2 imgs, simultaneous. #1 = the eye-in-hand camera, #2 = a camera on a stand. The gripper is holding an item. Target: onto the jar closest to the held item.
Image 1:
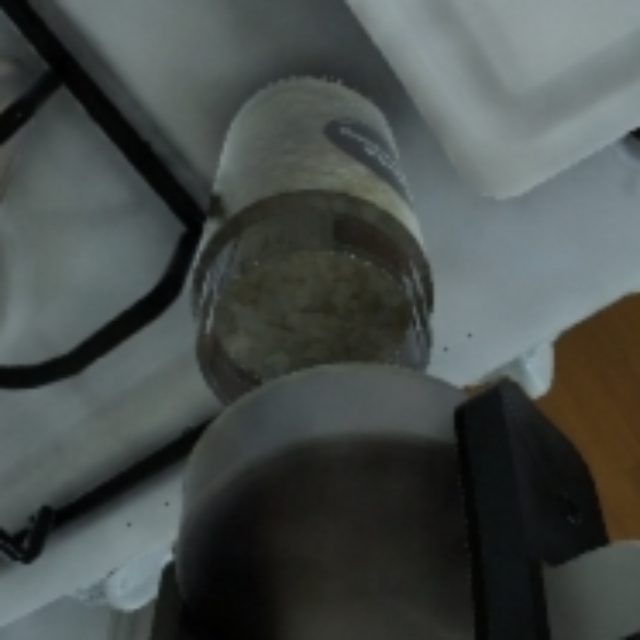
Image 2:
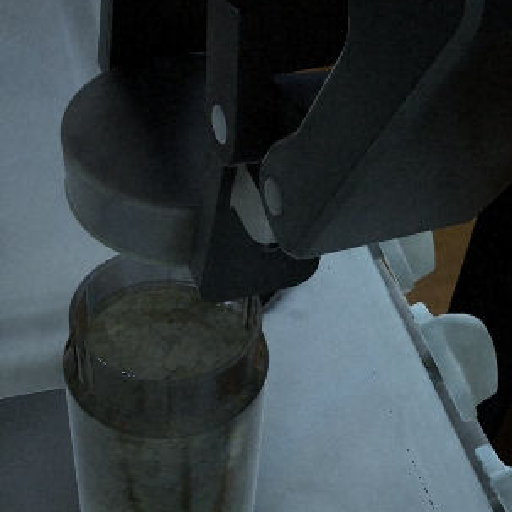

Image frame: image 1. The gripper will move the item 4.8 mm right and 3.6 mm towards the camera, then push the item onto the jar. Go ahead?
Not yet. That move goes the wrong way. Swing the item's rear end 2° away from the camera, pivoting on its leading end. Move the item 4.8 mm left and 3.6 mm towards the camera. Then push it straight on.
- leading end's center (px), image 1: (353, 504)
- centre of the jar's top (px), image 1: (313, 348)
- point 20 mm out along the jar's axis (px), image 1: (314, 425)
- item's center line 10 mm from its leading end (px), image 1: (356, 557)
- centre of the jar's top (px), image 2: (167, 311)
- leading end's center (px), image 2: (194, 182)
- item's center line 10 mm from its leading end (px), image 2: (193, 140)
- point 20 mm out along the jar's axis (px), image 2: (167, 242)
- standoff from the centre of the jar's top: 32.7 mm
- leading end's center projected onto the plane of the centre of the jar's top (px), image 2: (192, 299)
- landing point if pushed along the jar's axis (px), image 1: (343, 365)
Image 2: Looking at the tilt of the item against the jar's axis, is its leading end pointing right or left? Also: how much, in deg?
2° right
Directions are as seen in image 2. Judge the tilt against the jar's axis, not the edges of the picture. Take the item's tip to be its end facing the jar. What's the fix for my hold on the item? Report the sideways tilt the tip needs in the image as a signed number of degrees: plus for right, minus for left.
-2°
